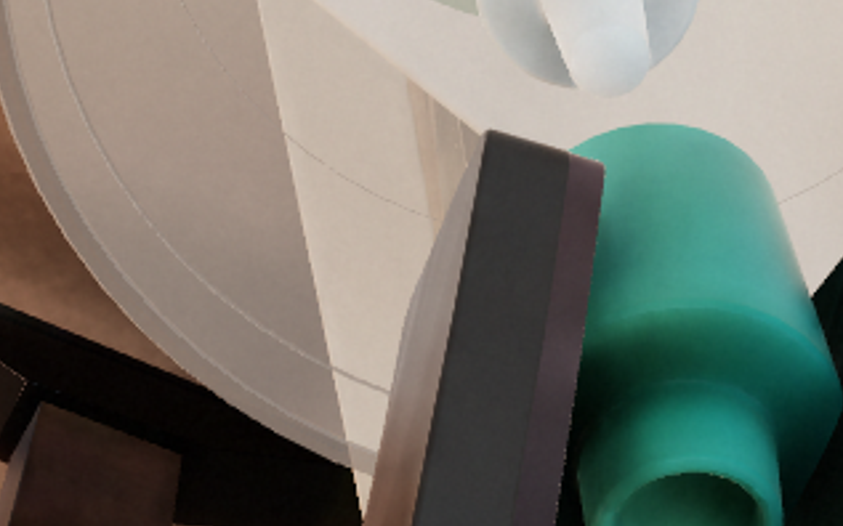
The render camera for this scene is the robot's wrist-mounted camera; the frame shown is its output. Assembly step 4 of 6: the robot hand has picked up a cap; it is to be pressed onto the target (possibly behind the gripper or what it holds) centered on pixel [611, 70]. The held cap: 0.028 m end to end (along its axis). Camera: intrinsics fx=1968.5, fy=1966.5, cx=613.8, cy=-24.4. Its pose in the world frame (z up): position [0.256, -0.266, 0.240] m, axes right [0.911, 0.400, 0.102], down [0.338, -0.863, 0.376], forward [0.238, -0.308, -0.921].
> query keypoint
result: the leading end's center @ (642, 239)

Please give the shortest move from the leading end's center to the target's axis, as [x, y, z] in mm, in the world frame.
[-1.7, 3.3, 0.0]

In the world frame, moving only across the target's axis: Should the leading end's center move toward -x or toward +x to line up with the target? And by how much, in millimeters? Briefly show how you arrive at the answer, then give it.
Move to the right ≈ 0.6 mm, along [0.81, 0.58, 0.00]
Move further from the camera ≈ -3.7 mm, along [0.58, -0.81, 0.00]
x: 0.6 × 0.81 + -3.7 × 0.58 = -1.7 mm
Answer: -x, 1.7 mm

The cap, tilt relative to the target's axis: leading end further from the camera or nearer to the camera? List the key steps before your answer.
Leading end at (642, 239)
20 mm back along its center line: (672, 442)
If it were straight, that would be at (684, 421)
The difference has a component of 17.8 px further from the camera
At about 15.13 px/mm, that's 17.8 / 15.13 = 1.2 mm
Its back end leans asin(1.2 / 20) = 3° that way, so its leading end points nearer to the camera
Answer: Nearer

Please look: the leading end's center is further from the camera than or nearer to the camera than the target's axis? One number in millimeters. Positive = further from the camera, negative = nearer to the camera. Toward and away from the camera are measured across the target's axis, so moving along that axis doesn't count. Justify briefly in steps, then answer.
Leading end at (642, 239), target at (611, 70)
Gap along the axis ≈ 17.9 mm
Pushed straight on, it lands at (614, 116)
Its miss has a component of 45.6 px further from the camera
Scale that way ≈ 12.46 px/mm
Offset = 45.6 / 12.46 = 3.7 mm
Answer: 3.7

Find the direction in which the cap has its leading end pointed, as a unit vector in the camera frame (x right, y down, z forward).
[-0.07, -0.44, 0.90]

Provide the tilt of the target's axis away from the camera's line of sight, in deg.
26°

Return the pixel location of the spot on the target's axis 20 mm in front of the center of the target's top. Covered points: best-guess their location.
(643, 204)

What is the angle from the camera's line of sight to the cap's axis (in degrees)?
34°
